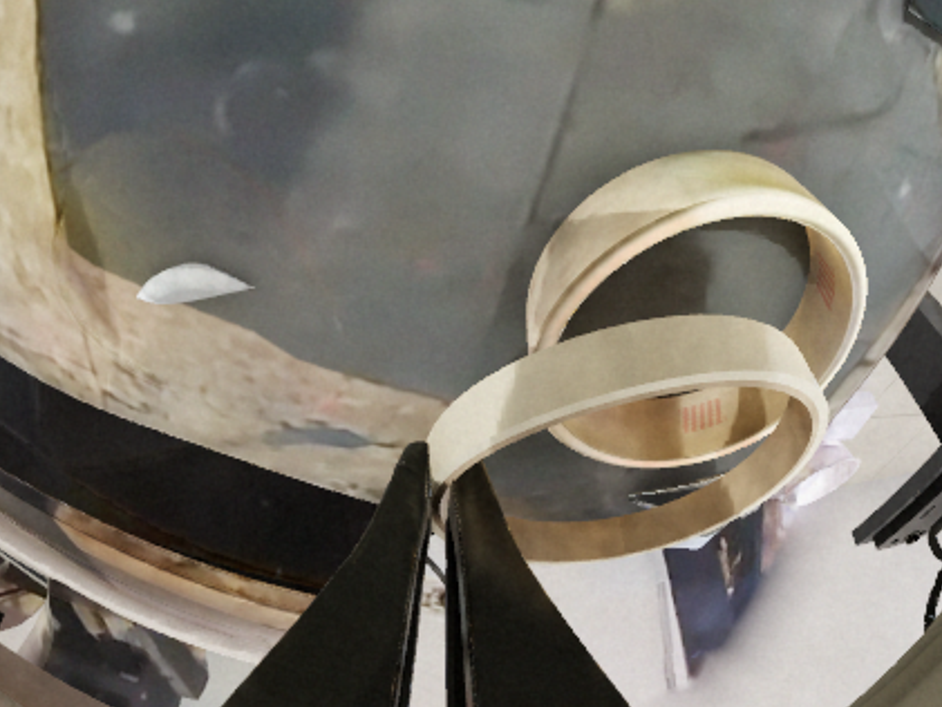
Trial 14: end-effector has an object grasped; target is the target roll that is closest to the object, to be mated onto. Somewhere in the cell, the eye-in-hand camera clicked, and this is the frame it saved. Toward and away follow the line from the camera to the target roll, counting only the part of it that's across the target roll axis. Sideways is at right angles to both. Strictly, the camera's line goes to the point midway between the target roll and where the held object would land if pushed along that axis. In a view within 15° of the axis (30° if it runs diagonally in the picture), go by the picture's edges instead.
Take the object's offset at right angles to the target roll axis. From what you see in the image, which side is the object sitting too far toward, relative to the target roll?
The left

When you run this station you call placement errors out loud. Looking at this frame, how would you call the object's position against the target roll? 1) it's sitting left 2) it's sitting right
1

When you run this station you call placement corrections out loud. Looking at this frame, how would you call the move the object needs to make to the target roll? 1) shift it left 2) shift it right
2

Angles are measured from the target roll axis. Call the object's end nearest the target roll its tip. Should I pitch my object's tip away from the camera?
Yes.
